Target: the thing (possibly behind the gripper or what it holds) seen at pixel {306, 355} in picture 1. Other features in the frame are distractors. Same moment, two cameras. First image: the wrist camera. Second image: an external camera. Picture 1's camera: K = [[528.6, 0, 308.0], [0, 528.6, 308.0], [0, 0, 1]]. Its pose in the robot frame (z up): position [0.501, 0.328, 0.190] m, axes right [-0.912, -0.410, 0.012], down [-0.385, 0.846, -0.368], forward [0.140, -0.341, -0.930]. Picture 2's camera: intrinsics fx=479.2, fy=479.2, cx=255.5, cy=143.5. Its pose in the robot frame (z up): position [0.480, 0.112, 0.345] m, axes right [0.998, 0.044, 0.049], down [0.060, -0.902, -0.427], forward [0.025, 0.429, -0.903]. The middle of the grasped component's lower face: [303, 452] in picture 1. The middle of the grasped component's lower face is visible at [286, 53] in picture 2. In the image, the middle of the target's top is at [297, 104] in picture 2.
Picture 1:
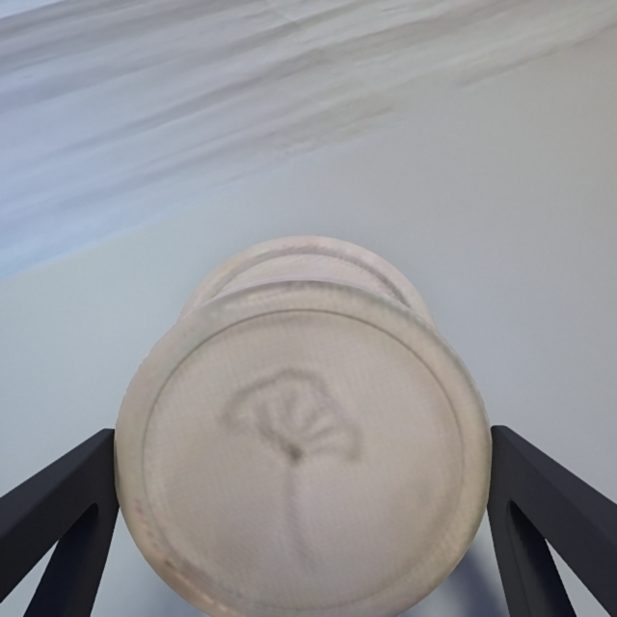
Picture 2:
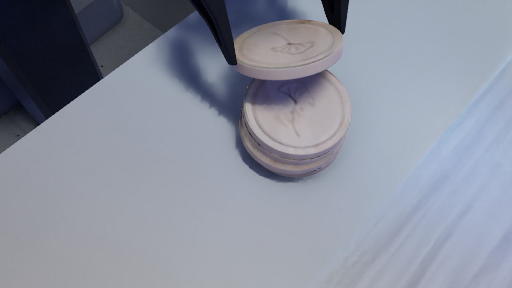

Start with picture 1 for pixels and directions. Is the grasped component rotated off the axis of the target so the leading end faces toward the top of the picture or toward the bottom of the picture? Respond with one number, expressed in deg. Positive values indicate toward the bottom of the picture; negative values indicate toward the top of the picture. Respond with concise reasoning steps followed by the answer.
Leading end at [303, 452]
10 mm back along its center line: [302, 472]
If it were straight, that would be at [303, 446]
The difference has a component of 25.5 px toward the bottom of the picture
At about 5.08 px/mm, that's 25.5 / 5.08 = 5.0 mm
Its tail end leans asin(5.0 / 10) = 30° that way, so its leading end points toward the top of the picture
Answer: -30
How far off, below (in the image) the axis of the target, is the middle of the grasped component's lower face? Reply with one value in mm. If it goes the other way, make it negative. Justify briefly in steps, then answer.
Leading end at [303, 452], target at [306, 355]
Gap along the axis ≈ 23.9 mm
Pushed straight on, it lands at [302, 462]
Its miss has a component of 106.9 px toward the bottom of the picture
Scale that way ≈ 3.64 px/mm
Offset = 106.9 / 3.64 = 29.4 mm
Answer: 29.4
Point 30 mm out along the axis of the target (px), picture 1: [307, 318]
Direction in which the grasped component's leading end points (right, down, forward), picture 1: [0.01, -0.15, 0.99]
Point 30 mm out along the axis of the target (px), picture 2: [303, 82]
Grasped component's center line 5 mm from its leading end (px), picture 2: [286, 46]
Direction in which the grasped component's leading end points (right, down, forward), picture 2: [0.13, 0.80, 0.59]
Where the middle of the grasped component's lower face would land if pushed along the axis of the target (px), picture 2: [283, 72]
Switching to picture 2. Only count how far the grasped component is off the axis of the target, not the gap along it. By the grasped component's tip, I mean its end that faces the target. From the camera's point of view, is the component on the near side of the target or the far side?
The far side.
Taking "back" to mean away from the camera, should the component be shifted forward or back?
forward
